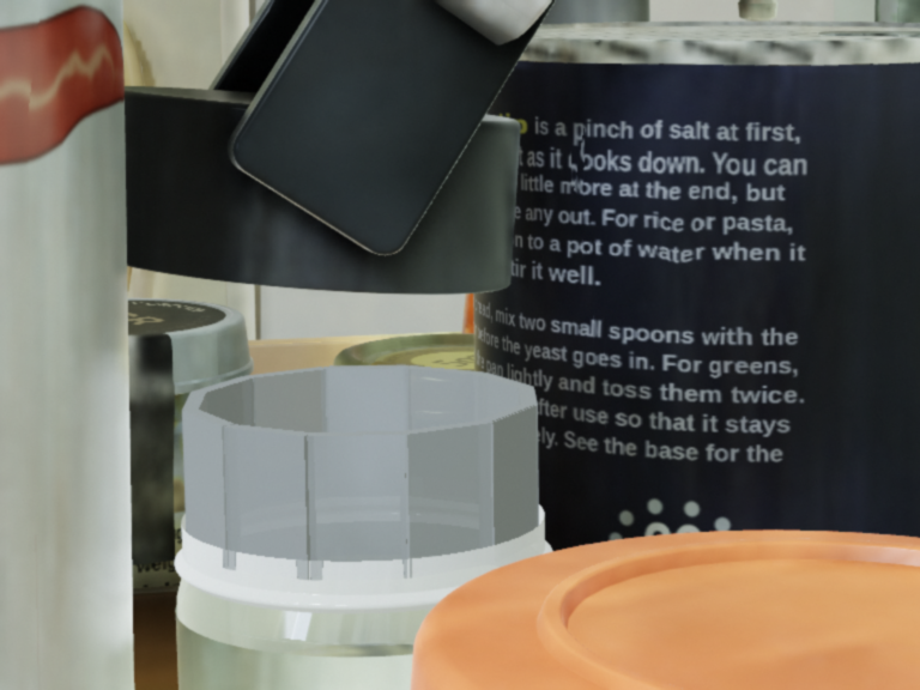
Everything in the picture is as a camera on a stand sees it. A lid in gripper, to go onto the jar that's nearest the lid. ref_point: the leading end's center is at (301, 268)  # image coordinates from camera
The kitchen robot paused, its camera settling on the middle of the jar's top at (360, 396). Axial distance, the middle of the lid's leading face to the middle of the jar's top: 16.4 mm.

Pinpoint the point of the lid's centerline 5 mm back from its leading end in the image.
(305, 227)

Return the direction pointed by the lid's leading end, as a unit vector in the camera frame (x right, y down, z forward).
[-0.09, 0.99, 0.13]

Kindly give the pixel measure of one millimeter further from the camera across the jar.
1.5

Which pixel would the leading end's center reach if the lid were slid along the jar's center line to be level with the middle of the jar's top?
(304, 403)

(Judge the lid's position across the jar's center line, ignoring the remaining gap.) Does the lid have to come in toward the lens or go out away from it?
out

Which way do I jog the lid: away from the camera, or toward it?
away

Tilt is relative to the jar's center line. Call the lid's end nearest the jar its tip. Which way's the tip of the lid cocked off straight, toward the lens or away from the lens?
Toward
